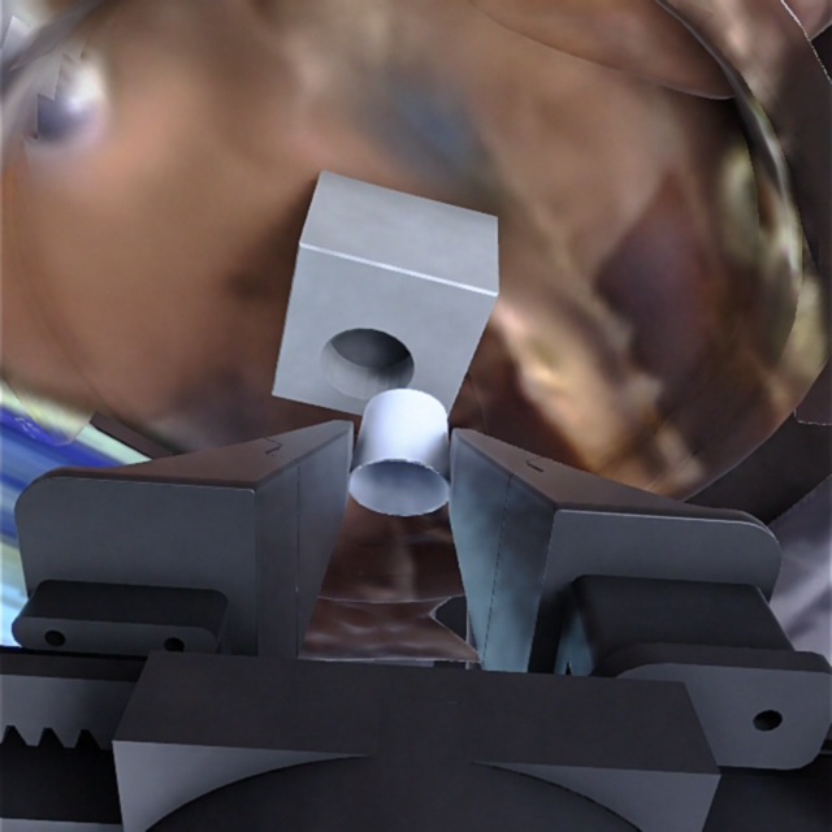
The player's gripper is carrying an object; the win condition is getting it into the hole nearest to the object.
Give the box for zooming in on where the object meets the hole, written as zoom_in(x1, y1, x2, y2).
zoom_in(200, 240, 550, 590)
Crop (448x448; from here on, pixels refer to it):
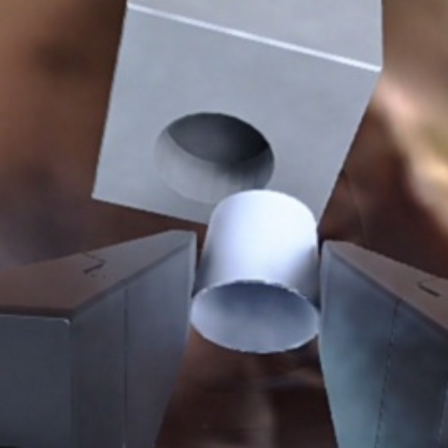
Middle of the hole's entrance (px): (213, 160)
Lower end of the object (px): (263, 222)
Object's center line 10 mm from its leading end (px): (259, 269)
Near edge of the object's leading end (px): (269, 188)
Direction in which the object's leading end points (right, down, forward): [0.06, -0.79, 0.61]
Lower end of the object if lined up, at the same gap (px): (205, 211)
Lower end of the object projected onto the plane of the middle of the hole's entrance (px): (268, 170)
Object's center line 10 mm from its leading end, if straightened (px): (259, 264)
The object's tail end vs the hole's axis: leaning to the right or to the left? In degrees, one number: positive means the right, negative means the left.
1.0
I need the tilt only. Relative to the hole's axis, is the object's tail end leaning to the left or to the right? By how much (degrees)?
1.0° right
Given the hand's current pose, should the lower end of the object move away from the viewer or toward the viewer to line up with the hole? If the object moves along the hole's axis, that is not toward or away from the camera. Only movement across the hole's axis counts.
Toward
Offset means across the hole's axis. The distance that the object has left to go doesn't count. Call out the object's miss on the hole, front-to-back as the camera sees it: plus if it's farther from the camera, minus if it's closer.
+1 mm
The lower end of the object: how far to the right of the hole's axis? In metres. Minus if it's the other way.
0.010
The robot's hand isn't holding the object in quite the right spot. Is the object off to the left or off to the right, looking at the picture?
It's off to the right.
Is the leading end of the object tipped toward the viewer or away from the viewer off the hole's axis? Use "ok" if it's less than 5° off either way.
Toward
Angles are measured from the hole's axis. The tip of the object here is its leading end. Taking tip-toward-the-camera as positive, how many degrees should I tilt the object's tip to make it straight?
-7.8 degrees
